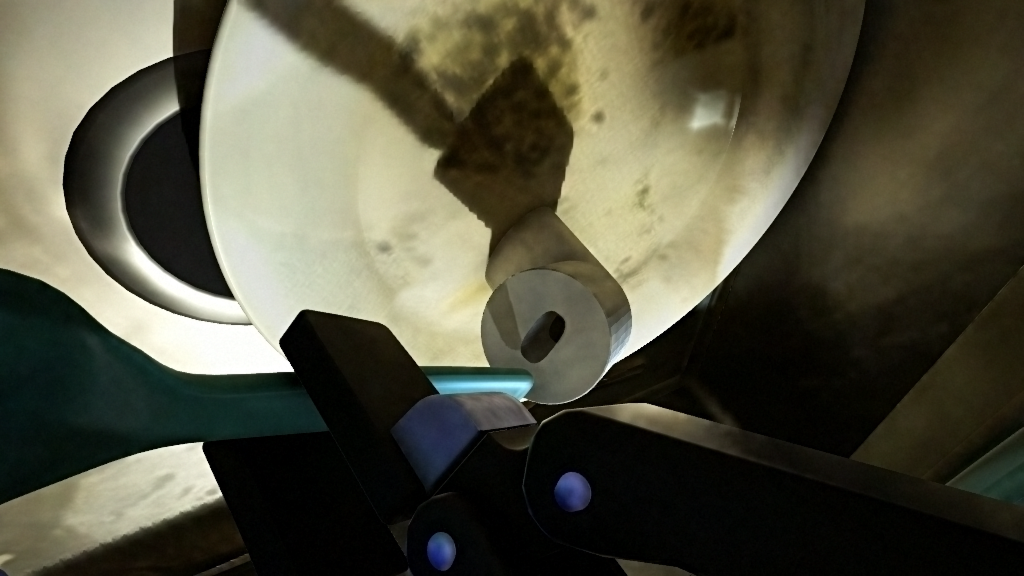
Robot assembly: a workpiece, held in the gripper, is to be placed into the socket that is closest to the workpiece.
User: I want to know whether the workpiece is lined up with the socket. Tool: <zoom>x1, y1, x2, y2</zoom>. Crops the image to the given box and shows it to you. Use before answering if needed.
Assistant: <zoom>350, 250, 650, 550</zoom>
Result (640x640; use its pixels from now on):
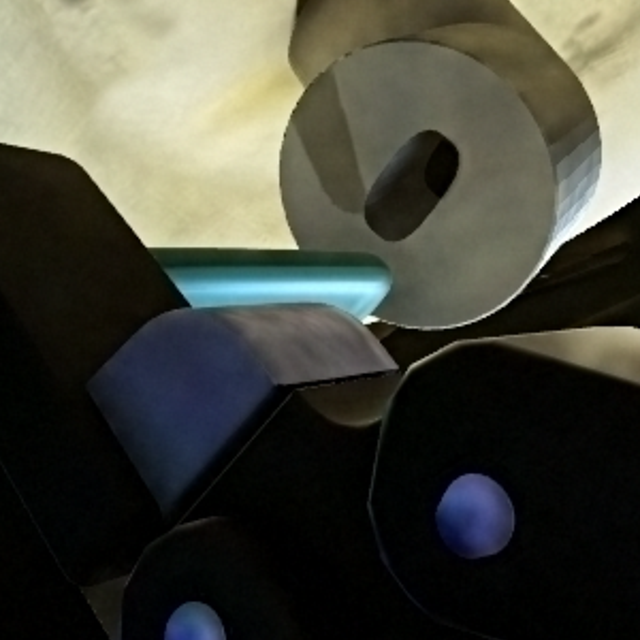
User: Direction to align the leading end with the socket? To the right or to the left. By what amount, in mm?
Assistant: Right, 5.1 mm
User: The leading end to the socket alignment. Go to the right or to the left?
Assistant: Right
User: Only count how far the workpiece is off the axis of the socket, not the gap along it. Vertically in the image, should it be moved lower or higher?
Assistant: Higher
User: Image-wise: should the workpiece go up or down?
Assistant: Up
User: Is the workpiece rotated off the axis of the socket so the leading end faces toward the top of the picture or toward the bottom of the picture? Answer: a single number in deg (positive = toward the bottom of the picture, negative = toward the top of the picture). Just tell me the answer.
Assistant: 15
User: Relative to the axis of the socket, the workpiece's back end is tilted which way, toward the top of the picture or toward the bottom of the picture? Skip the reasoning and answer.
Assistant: Up
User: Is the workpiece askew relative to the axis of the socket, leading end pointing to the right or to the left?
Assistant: Right
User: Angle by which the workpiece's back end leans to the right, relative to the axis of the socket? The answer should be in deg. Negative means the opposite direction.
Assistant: -4
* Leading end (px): (374, 293)
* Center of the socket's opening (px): (410, 186)
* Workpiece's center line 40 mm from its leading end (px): (240, 301)
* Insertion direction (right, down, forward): [0.39, -0.12, 0.91]
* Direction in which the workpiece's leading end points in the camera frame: [0.44, 0.14, 0.89]
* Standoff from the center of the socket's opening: 2.3 mm
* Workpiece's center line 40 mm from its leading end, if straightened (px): (256, 386)
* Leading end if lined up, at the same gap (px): (405, 189)
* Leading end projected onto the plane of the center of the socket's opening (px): (379, 289)
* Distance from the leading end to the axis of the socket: 17.9 mm
